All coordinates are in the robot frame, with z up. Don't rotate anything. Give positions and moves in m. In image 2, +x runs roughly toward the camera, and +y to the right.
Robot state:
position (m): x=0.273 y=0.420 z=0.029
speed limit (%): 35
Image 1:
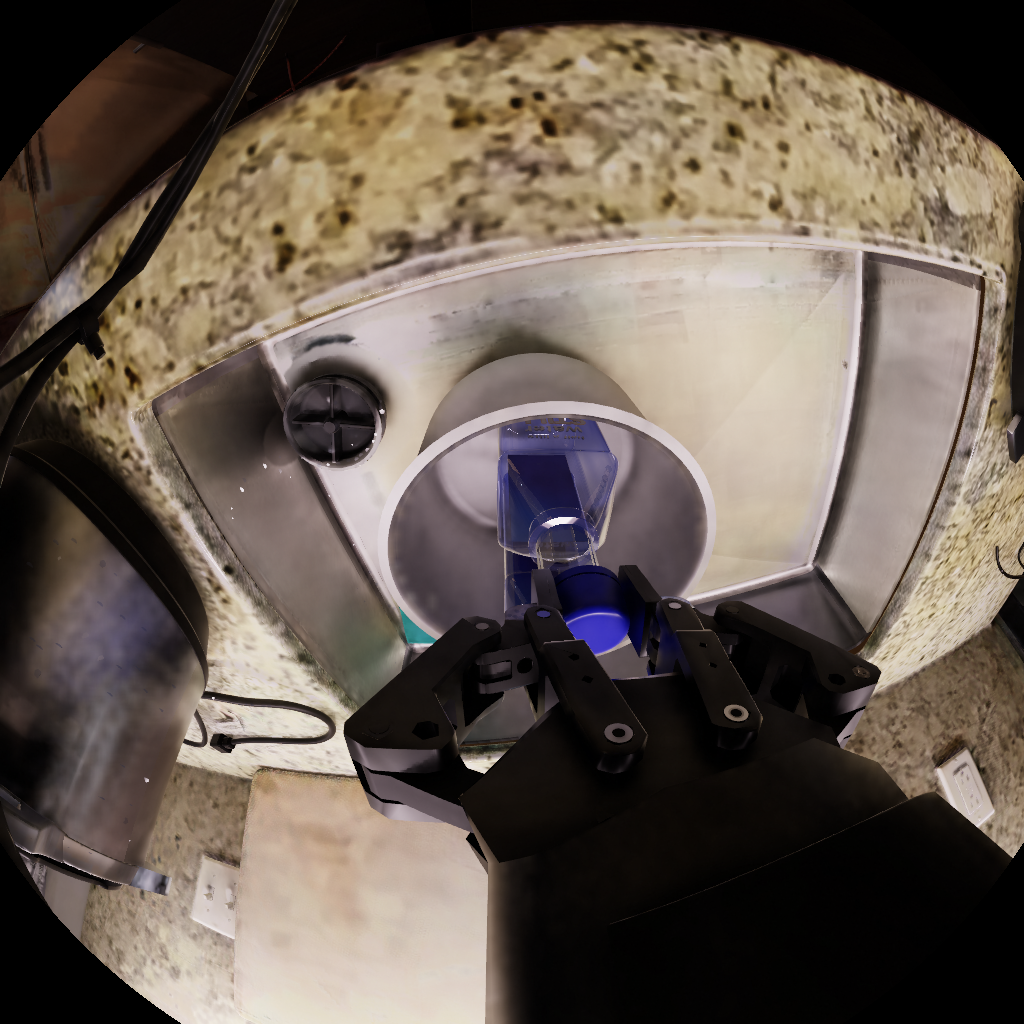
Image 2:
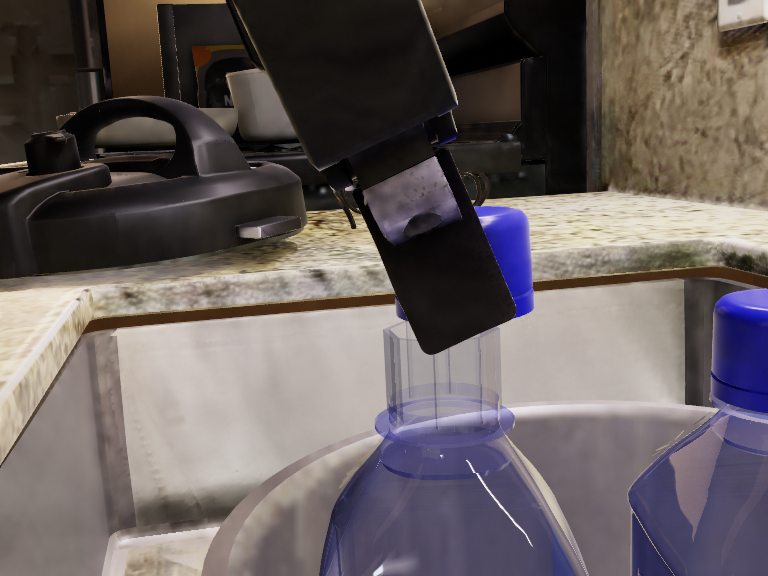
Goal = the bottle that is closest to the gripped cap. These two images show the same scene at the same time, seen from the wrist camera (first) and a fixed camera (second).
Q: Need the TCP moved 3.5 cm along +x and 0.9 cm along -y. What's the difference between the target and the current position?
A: x=0.035 y=-0.009 z=0.000
